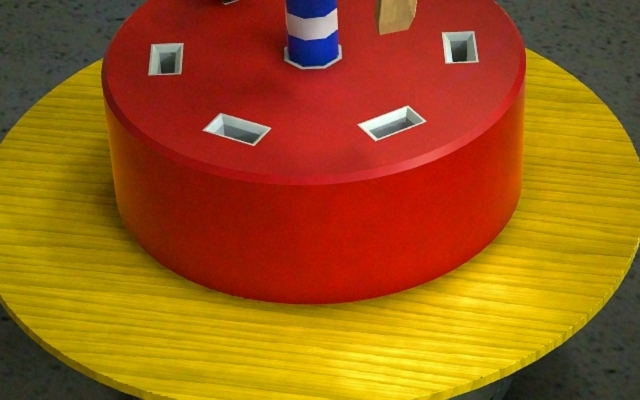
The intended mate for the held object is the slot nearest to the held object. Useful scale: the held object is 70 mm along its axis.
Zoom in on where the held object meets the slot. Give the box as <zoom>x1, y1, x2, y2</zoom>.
<zoom>300, 0, 480, 180</zoom>
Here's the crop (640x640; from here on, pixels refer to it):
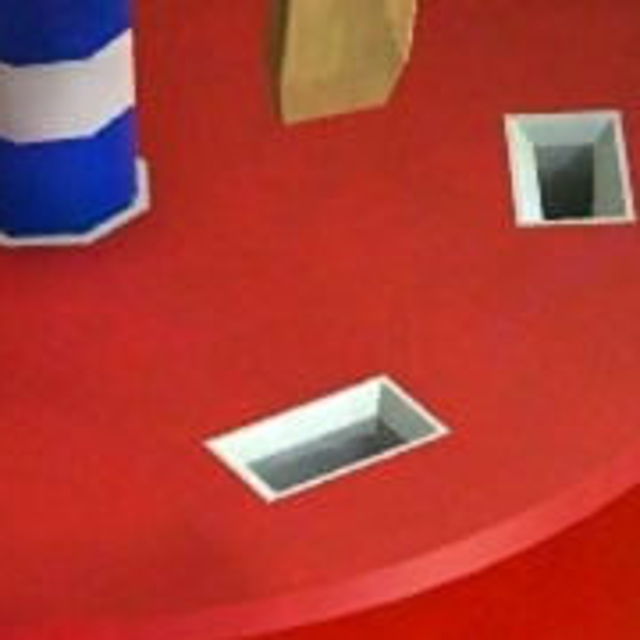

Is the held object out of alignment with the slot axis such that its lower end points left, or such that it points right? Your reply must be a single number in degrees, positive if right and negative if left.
-6

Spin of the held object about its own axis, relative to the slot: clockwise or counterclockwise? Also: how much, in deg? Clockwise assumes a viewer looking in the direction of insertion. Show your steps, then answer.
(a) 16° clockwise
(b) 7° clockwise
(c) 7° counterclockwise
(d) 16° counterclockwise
Across its lower end, its midline runs from (272, 122) to (386, 100)
Matched to the slot, that would run from (276, 127) to (382, 96)
So it's rolled about 7° clockwise
So: b

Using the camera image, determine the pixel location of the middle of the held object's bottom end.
(329, 111)

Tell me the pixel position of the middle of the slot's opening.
(327, 437)

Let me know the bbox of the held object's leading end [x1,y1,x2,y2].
[269, 93, 390, 129]

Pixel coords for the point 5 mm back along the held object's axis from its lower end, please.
(337, 46)

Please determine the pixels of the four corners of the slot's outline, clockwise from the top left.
(226, 445), (379, 387), (428, 430), (274, 488)

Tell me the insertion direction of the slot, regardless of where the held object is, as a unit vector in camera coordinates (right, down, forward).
[0.04, 0.80, 0.60]

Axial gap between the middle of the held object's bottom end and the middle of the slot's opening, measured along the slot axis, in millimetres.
24.8 mm

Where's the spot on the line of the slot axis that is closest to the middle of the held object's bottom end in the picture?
(321, 115)

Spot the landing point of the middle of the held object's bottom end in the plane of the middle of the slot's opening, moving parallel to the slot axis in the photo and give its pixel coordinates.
(335, 434)

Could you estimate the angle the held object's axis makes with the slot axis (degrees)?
7°
